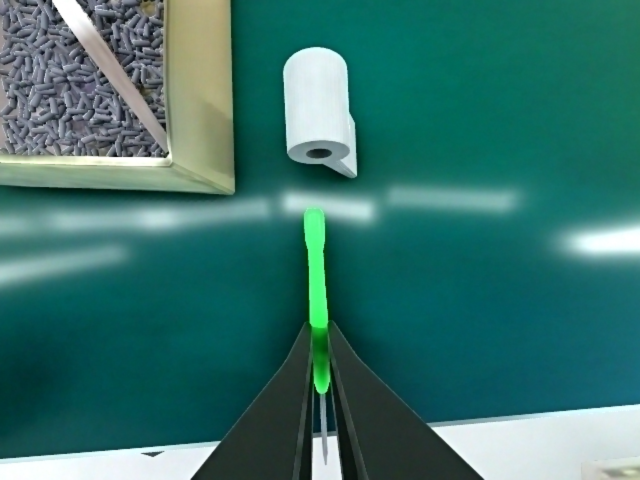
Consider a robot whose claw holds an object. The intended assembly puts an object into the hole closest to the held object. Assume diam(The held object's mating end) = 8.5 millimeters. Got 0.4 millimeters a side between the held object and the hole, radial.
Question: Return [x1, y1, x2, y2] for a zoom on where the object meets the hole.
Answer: [190, 110, 360, 280]
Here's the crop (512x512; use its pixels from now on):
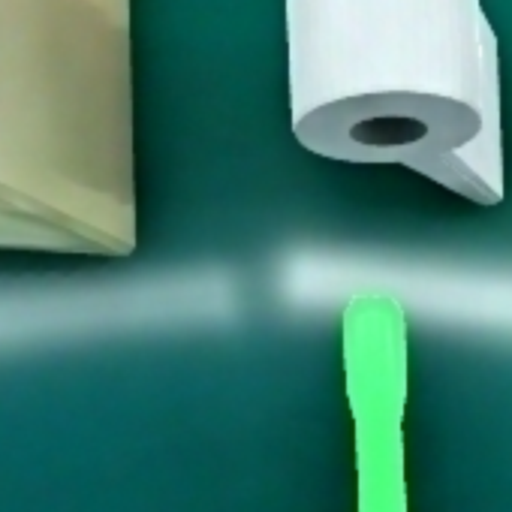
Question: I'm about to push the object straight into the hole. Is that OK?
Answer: Not yet. Tilt the object's tail end 8° nearer to the camera, pivoting on its leading end. Shift the object 3.0 mm to the right and 13.9 mm nearer to the camera. Then guide it straight in.
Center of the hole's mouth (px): (388, 132)
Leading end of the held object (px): (372, 296)
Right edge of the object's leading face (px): (397, 295)
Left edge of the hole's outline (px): (348, 133)
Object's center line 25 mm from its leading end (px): (380, 467)
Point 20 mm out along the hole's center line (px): (395, 299)
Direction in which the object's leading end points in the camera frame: [-0.04, -0.99, -0.16]
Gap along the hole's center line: 17.7 mm
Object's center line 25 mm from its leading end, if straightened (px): (380, 472)
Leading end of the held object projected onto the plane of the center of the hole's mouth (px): (366, 170)
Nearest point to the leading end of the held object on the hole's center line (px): (394, 280)
